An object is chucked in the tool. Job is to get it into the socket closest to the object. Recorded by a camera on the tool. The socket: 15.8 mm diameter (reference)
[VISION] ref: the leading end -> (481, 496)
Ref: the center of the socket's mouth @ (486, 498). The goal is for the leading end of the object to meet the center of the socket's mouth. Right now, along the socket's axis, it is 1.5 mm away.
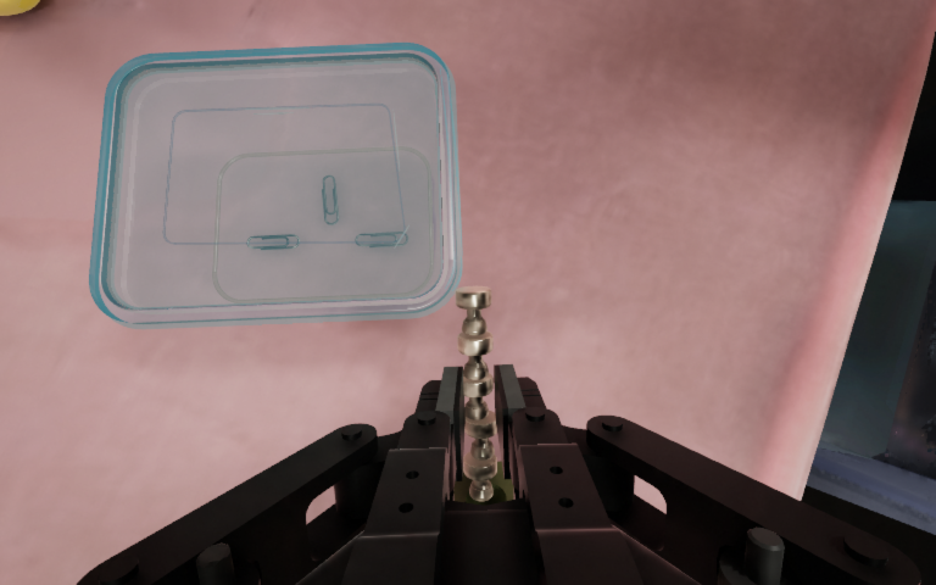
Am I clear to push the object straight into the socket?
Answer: No. Swing the object's tail end 12 deg toward the viewer, pivoting on its leading end. Shift the object 2 mm to the right. Then guide it straight in.
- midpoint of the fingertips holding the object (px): (479, 399)
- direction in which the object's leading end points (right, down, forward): [0.04, 0.98, 0.19]
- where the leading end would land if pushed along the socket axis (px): (481, 498)
